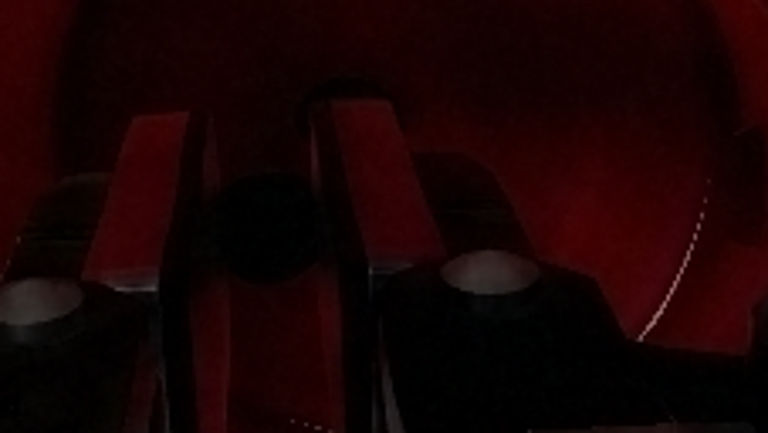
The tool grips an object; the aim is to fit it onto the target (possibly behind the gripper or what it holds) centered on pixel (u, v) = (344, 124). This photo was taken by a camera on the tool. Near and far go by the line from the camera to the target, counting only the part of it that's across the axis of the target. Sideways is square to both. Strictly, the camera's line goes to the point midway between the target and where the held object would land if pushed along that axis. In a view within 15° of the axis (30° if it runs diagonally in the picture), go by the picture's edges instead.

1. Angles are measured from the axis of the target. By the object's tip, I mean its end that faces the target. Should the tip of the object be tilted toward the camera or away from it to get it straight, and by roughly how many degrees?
Toward the camera, 11.0°
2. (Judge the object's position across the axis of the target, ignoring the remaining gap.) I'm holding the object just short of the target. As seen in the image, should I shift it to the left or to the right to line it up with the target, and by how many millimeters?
To the right, 2 mm
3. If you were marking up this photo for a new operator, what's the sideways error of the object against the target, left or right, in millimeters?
Left, 2 mm
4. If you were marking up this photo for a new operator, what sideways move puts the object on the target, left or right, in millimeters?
Right, 2 mm
